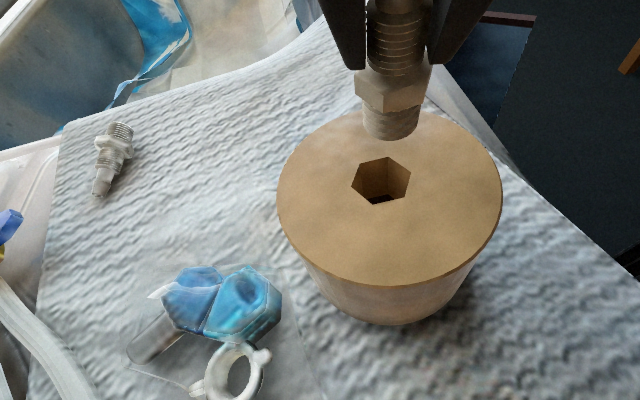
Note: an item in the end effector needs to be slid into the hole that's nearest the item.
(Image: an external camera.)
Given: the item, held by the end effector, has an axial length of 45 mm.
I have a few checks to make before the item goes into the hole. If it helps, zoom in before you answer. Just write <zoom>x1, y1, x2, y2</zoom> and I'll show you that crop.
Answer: <zoom>220, 0, 520, 300</zoom>
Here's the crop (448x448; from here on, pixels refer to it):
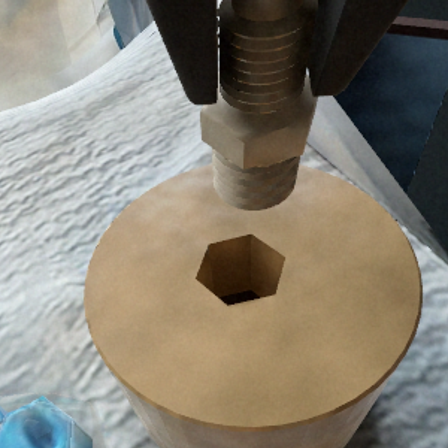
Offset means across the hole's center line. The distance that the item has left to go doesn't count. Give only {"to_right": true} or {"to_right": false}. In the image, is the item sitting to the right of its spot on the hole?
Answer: {"to_right": true}
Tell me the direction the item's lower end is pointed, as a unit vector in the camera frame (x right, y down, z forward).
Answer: [0.15, 0.45, 0.88]
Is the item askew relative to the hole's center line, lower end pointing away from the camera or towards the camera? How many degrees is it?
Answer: away, 6°
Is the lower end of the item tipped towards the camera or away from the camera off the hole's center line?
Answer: away
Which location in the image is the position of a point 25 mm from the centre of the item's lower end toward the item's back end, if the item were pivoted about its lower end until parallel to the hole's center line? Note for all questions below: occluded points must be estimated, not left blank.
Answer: (255, 24)
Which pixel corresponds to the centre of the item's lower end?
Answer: (253, 180)
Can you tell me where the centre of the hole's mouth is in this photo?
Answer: (240, 268)
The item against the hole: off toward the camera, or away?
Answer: away
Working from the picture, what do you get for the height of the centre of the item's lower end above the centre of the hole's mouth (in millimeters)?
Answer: 16.9 mm
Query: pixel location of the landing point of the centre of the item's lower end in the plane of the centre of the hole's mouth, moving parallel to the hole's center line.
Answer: (252, 245)
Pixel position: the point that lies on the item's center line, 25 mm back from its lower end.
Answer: (264, 36)
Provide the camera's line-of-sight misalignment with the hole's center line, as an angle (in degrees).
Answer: 37°
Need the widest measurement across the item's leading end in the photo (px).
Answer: 82 px
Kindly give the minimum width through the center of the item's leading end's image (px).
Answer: 62 px
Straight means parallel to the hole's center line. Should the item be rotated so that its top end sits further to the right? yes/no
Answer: no
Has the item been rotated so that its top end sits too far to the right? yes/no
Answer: yes
